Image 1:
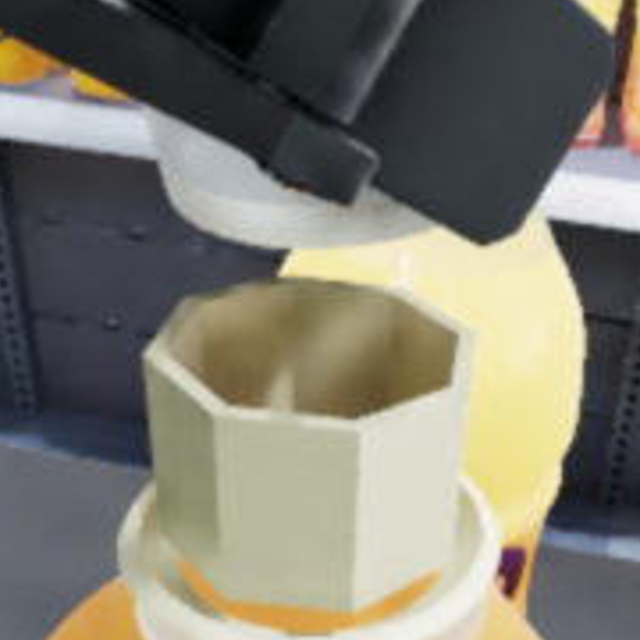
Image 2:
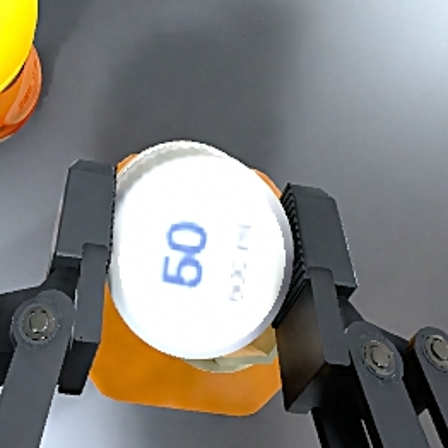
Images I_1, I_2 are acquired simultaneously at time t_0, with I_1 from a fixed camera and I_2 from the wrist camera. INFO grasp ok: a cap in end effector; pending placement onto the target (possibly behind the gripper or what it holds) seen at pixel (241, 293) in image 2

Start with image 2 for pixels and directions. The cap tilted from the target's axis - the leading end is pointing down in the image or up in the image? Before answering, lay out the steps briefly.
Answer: Leading end at (181, 227)
20 mm back along its center line: (202, 256)
If it were straight, that would be at (202, 226)
The difference has a component of 29.5 px down in the image
At about 6.63 px/mm, that's 29.5 / 6.63 = 4.4 mm
Its tail end leans asin(4.4 / 20) = 13° that way, so its leading end points up in the image
Final answer: up

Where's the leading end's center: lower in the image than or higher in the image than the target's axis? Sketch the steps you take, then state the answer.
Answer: Leading end at (181, 227), target at (241, 293)
Gap along the axis ≈ 9.4 mm
Pushed straight on, it lands at (173, 228)
Its miss has a component of 65.3 px up in the image
Scale that way ≈ 5.44 px/mm
Offset = 65.3 / 5.44 = 12.0 mm
Final answer: higher
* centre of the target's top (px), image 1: (320, 343)
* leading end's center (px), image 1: (351, 160)
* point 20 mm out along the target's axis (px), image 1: (323, 90)
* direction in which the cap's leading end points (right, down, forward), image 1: [0.03, 0.75, 0.66]
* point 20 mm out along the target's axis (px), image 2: (270, 302)
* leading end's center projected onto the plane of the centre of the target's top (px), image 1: (348, 256)

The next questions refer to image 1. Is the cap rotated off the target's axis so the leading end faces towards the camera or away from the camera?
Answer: away

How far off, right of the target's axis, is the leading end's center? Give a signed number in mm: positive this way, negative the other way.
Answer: 2.3

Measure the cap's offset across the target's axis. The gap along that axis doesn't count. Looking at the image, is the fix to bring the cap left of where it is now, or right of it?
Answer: The fix is to bring it left.
